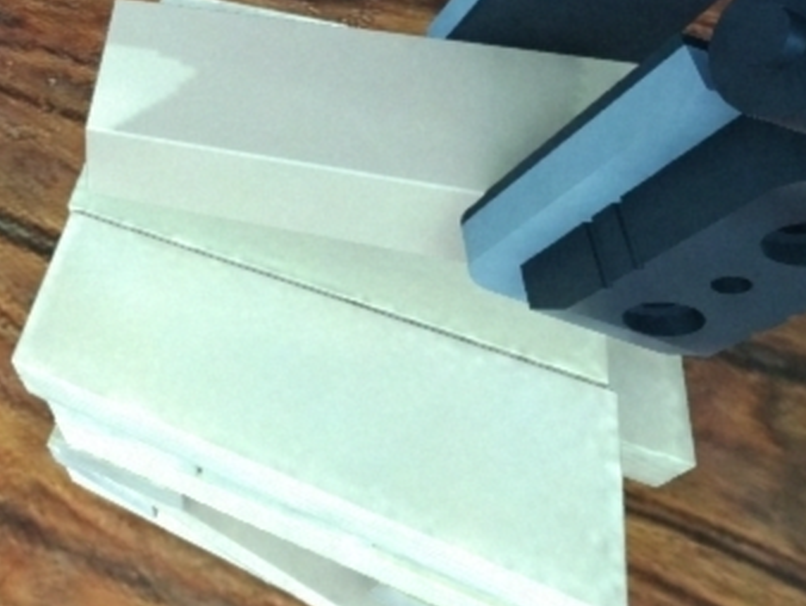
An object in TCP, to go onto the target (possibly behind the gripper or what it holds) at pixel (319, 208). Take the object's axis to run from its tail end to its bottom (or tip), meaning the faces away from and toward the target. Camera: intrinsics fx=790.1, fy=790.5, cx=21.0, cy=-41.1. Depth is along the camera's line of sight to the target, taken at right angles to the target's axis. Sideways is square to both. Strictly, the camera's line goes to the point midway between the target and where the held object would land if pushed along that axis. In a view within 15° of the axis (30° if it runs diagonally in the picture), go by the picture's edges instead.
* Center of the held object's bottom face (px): (365, 166)
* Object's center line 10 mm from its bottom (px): (382, 122)
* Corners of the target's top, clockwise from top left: (115, 83), (606, 209), (613, 389), (64, 207)
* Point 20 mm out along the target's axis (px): (333, 140)
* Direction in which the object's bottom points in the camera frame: [0.06, 0.76, 0.65]
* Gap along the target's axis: 14.1 mm
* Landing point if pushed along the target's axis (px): (352, 213)
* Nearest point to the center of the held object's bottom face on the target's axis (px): (328, 162)
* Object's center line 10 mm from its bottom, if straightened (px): (375, 128)

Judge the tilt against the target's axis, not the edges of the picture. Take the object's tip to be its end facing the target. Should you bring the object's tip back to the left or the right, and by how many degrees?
The right, 3°

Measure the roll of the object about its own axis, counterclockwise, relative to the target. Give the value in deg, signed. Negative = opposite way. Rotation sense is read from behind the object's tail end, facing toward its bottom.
10

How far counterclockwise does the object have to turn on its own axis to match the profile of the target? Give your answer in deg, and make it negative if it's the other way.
-10

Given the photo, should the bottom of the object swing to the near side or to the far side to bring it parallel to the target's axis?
Far side

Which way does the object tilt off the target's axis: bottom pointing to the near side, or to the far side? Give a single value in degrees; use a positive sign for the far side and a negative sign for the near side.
-7
